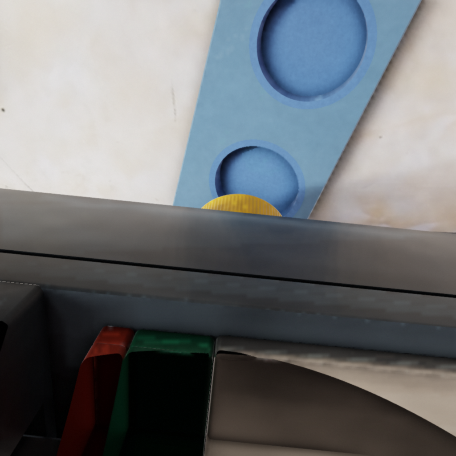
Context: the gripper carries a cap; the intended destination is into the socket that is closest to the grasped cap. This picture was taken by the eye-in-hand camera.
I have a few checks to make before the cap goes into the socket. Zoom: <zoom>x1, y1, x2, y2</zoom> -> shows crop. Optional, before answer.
<zoom>190, 100, 380, 290</zoom>
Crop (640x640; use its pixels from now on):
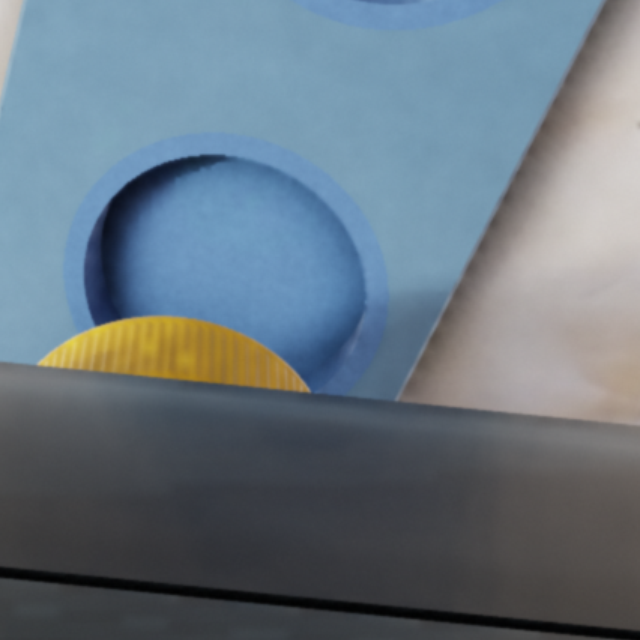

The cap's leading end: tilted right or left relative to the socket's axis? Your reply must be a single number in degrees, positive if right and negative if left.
-10

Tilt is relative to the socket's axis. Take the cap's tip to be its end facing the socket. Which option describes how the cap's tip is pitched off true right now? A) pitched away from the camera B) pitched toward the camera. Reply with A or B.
A

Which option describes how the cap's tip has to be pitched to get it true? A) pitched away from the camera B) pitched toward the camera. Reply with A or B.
B

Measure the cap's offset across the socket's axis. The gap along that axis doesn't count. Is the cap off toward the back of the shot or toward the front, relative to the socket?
Toward the back

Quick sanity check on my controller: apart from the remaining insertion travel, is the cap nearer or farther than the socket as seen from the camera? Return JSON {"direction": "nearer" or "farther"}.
{"direction": "farther"}

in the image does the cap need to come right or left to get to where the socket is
left

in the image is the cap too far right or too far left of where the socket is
too far right
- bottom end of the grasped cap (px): x=164, y=462
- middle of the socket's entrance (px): x=220, y=292
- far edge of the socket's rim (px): x=172, y=401
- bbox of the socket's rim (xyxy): [83, 155, 364, 415]
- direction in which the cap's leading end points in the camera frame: [0.08, -0.52, 0.85]
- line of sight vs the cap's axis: 33°
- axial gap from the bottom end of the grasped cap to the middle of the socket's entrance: 30.6 mm
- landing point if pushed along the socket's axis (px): x=230, y=311
